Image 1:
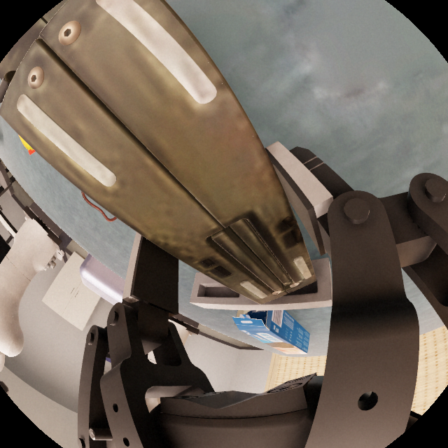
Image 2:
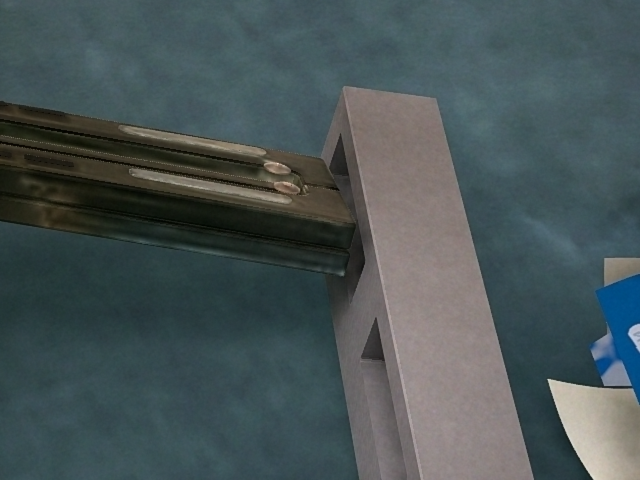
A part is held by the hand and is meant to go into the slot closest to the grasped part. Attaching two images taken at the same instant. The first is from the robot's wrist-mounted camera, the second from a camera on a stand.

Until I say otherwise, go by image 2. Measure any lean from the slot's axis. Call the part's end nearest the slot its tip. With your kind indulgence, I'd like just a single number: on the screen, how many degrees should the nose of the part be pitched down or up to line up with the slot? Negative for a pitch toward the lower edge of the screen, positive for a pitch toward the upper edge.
+2.9°

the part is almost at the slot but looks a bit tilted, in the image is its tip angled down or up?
its tip is angled down.

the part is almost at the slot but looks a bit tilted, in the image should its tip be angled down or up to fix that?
its tip should be angled up.
